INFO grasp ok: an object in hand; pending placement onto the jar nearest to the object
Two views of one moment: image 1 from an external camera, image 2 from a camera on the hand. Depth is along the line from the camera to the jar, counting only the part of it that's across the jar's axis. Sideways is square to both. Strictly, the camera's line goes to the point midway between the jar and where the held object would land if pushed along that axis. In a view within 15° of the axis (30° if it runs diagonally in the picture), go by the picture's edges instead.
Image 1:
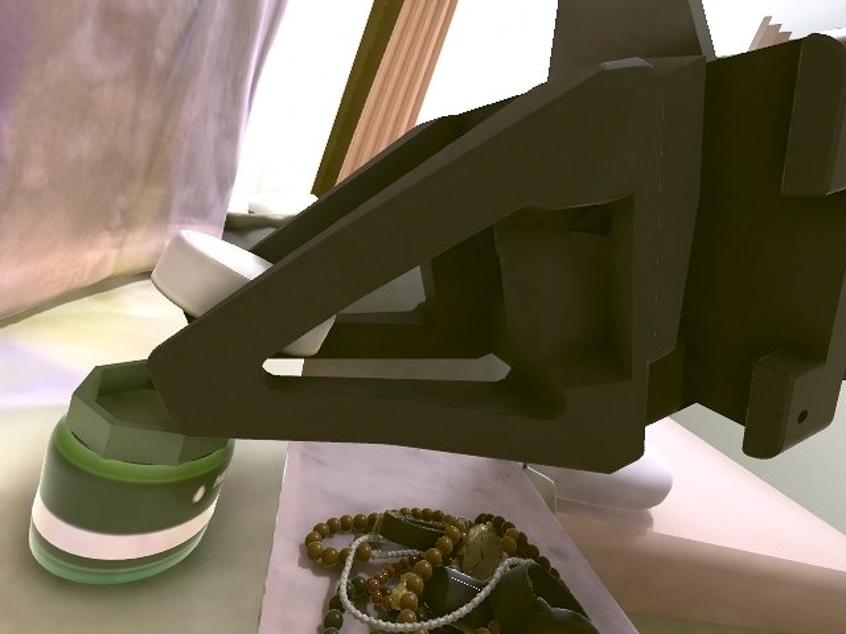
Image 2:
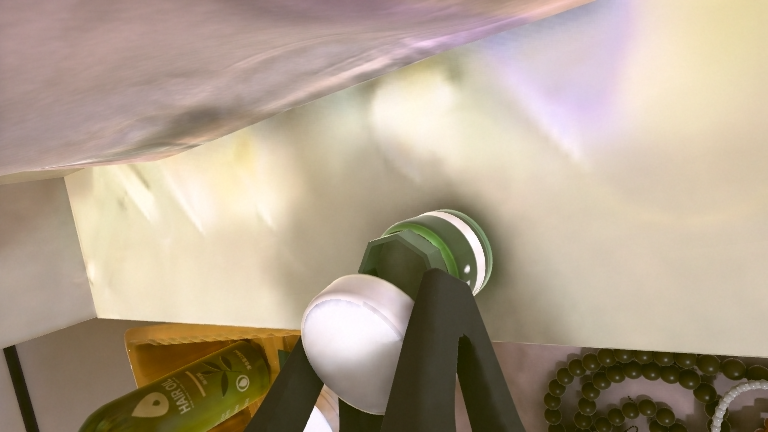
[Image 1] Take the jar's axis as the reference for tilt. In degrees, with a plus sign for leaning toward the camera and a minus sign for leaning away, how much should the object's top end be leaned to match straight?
+2.4°

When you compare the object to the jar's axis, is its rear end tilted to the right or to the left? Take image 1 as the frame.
right

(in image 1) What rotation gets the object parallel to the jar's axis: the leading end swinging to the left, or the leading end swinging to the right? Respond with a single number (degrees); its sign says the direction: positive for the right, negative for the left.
10.1

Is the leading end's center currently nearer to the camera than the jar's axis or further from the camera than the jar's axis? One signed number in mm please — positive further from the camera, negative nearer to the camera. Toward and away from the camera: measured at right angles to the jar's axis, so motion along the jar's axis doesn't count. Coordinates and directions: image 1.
3.5

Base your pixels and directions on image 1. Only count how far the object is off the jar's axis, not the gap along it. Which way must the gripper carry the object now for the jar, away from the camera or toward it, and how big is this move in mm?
Toward the camera, 3.5 mm.

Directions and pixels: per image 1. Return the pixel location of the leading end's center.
(241, 314)

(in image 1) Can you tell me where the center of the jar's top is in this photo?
(166, 392)

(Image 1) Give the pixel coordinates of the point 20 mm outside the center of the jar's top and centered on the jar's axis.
(194, 291)

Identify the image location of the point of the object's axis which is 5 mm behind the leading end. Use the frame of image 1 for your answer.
(253, 291)

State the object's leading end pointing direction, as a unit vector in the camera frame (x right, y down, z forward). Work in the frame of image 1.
[-0.50, 0.86, 0.08]

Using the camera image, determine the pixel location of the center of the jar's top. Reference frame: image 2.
(396, 282)

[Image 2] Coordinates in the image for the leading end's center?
(376, 334)

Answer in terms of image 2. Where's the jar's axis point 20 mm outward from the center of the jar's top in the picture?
(346, 306)

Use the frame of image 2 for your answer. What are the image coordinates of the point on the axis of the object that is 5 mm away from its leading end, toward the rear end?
(365, 345)

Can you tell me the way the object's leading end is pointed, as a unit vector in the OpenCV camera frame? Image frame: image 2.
[0.51, -0.34, 0.79]

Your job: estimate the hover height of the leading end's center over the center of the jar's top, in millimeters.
16.9 mm

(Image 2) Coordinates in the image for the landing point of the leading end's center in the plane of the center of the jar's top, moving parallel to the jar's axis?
(416, 310)

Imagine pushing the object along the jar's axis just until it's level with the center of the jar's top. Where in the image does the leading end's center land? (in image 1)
(217, 391)

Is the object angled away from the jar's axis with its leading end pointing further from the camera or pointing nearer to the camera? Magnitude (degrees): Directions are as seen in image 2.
further, 0.1 deg
